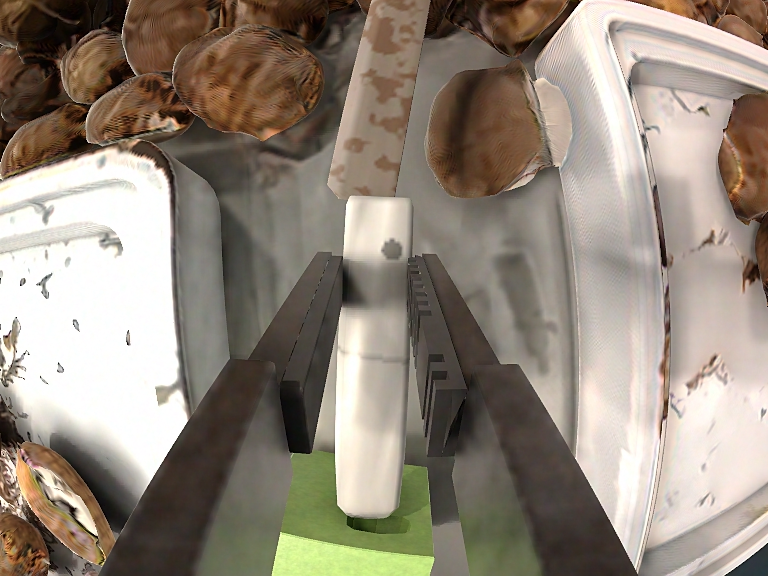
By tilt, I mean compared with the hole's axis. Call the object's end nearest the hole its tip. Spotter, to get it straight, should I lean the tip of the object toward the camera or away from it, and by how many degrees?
Toward the camera, 7°
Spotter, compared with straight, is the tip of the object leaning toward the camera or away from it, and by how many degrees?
Away from the camera, 7°
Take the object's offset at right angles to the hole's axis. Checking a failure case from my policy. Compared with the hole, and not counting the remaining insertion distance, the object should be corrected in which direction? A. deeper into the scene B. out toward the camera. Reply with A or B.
B
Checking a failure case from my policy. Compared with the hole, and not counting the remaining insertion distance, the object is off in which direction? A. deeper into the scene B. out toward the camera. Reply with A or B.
A
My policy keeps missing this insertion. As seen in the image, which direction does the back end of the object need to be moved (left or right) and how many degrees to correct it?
Right, 4 degrees
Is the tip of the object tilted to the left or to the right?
The tip is tilted to the right.
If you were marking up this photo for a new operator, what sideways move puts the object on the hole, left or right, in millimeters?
Right, 4.0 mm
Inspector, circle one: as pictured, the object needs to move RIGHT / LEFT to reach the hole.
Right
